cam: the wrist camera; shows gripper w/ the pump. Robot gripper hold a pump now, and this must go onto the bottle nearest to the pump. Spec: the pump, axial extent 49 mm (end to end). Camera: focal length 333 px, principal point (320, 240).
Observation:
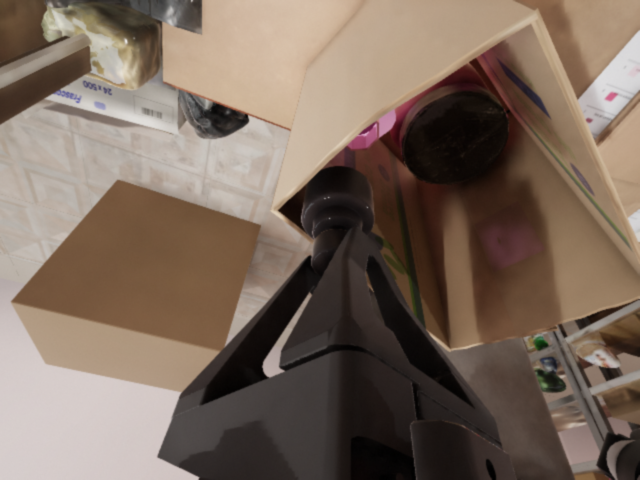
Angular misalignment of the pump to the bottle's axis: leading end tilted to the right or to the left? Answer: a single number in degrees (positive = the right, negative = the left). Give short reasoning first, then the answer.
Leading end at (338, 194)
30 mm back along its center line: (337, 234)
If it were straight, that would be at (336, 234)
The difference has a component of 1.1 px to the right
At about 2.17 px/mm, that's 1.1 / 2.17 = 0.5 mm
Its back end leans asin(0.5 / 30) = 1° that way, so its leading end points to the left
So: -1

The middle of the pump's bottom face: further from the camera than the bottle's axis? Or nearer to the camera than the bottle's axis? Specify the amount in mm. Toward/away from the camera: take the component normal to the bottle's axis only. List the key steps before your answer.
Leading end at (338, 194), bottle at (358, 132)
Gap along the axis ≈ 72.6 mm
Pushed straight on, it lands at (343, 129)
Its miss has a component of 2.9 px nearer to the camera
Scale that way ≈ 1.38 px/mm
Offset = 2.9 / 1.38 = 2.1 mm
So: Nearer, 2.1 mm

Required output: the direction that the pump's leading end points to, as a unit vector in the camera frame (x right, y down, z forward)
[0.06, -0.71, 0.70]

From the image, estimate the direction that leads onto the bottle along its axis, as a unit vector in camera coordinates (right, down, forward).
[0.08, -0.71, 0.70]
